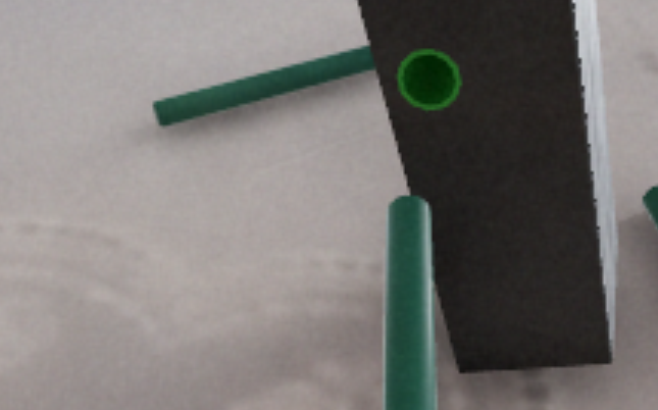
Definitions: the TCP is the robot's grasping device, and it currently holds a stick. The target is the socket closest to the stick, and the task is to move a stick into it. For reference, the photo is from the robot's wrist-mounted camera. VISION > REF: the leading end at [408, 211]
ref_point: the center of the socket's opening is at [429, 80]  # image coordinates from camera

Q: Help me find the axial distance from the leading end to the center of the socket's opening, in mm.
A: 13.3
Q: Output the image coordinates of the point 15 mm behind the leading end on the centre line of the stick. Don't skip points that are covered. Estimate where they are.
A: [409, 302]
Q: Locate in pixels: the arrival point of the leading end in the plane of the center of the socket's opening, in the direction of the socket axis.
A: [425, 146]
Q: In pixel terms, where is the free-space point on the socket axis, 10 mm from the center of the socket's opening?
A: [415, 127]
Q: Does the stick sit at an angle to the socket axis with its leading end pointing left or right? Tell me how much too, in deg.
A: 10 degrees left
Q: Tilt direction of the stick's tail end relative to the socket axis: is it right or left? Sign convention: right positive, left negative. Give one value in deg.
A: 10
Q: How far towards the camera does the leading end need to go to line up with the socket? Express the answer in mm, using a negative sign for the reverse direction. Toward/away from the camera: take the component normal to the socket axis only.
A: 8.3
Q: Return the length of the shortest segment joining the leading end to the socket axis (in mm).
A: 8.5
